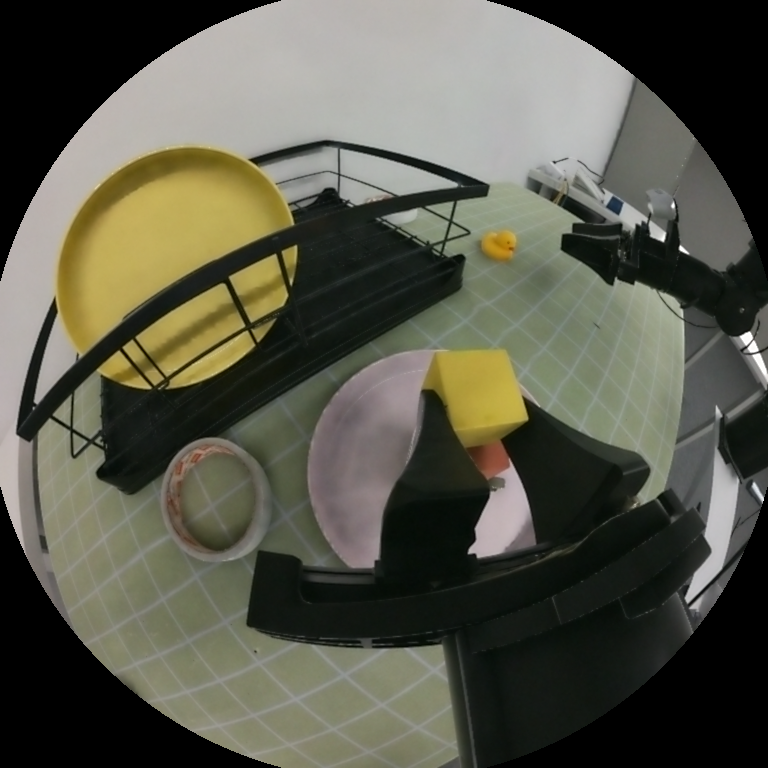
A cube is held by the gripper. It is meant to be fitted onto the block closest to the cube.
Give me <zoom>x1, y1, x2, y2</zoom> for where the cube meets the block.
<zoom>350, 330, 570, 550</zoom>
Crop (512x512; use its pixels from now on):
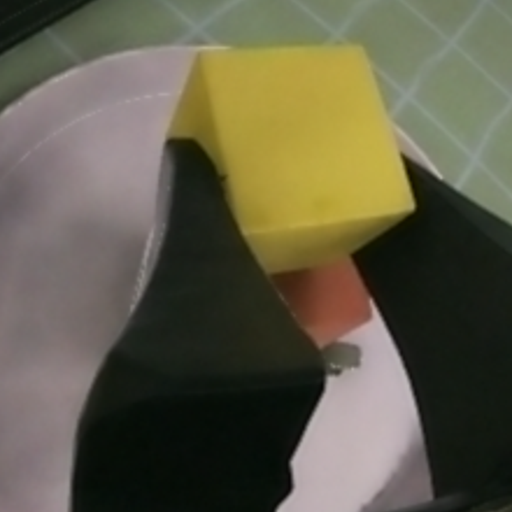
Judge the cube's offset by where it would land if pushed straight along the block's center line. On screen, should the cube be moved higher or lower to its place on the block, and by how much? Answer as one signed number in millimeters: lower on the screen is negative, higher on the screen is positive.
-10.4 mm
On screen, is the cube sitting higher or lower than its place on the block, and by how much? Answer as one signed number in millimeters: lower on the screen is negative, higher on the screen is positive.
+10.4 mm
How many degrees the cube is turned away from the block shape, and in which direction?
5° counterclockwise
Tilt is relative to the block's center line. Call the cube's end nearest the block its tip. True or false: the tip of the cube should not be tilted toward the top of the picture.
True
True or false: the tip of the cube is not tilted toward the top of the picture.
False
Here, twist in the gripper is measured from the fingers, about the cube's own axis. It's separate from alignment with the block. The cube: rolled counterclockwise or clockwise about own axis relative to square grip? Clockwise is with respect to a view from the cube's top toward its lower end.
Counterclockwise
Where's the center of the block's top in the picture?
x=293, y=250
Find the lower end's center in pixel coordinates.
x=252, y=199
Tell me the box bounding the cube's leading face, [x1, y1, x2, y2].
[163, 124, 338, 285]
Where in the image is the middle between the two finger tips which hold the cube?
x=273, y=179
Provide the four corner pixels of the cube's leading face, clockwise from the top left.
x=163, y=135, x=302, y=124, x=338, y=263, x=190, y=285
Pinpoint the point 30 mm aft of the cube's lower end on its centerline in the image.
x=300, y=139
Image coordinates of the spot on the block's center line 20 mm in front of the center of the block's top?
x=327, y=215
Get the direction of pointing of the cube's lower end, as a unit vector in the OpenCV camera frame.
[-0.05, 0.45, 0.89]
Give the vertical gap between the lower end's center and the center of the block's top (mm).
4.6 mm
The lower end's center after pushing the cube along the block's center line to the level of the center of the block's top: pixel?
x=246, y=207
